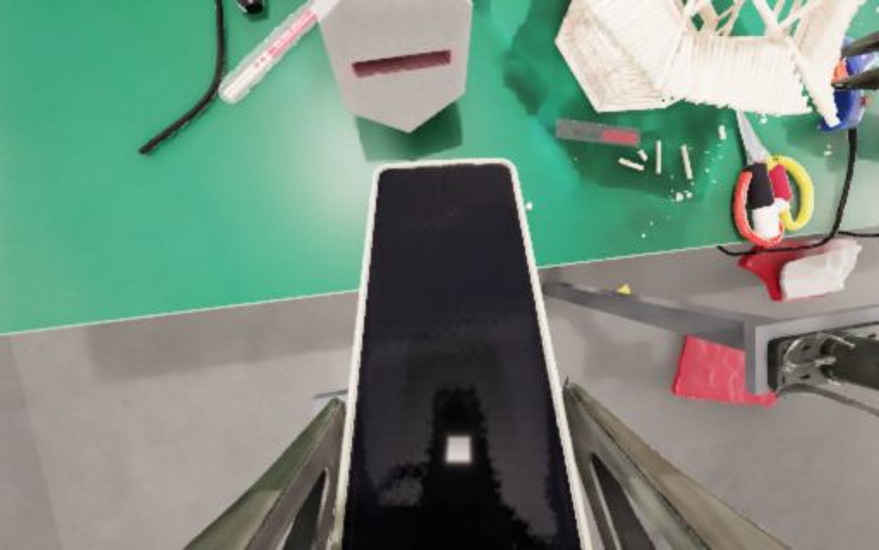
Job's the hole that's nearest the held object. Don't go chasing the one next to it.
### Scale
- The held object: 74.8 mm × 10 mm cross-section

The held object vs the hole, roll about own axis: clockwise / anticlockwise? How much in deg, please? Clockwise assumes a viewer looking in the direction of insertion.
Anticlockwise, 3°
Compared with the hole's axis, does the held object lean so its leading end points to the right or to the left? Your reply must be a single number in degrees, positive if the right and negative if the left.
12
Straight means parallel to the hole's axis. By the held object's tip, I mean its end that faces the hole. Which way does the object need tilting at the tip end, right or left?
Left
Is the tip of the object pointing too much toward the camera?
No
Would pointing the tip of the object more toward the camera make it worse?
No
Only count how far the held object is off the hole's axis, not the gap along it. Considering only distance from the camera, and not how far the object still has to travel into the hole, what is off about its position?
It is too close to the camera
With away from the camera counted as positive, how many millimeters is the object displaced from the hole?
-13.2 mm
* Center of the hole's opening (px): [403, 63]
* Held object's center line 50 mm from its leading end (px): [446, 244]
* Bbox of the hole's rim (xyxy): [351, 49, 451, 78]
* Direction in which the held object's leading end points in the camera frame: [-0.02, -0.90, 0.44]
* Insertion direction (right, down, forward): [-0.25, -0.88, 0.39]
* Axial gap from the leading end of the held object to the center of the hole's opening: 121.0 mm
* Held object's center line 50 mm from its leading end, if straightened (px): [471, 243]
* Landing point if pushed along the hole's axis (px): [399, 43]
